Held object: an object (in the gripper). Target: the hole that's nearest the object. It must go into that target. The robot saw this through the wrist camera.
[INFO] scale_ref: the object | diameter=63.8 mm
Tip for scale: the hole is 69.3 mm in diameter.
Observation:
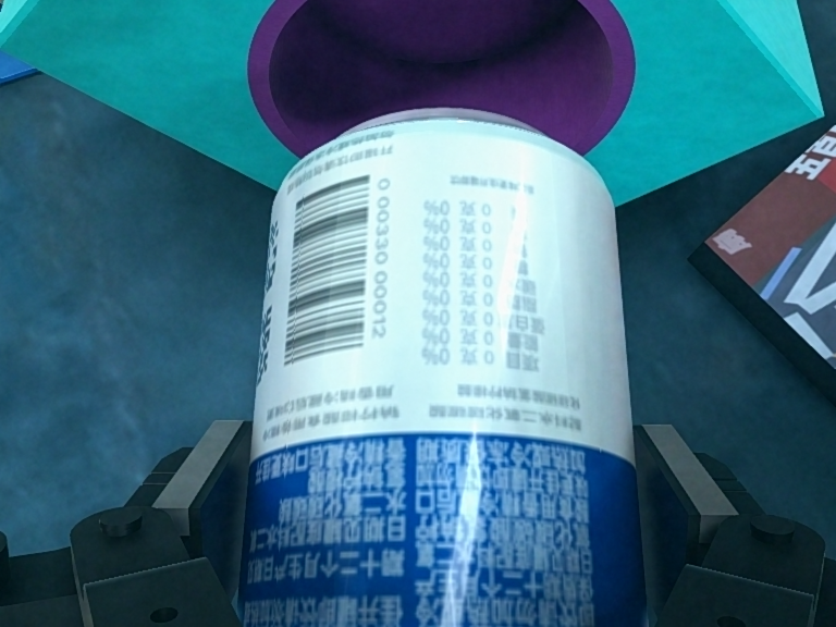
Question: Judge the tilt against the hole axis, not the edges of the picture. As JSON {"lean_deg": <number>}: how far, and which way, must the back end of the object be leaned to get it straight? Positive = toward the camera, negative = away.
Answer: {"lean_deg": 4}

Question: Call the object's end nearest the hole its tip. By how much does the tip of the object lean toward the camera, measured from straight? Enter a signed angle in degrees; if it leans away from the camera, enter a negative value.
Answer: 4°

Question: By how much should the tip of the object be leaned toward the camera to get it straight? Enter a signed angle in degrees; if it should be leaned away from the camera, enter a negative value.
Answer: -4°
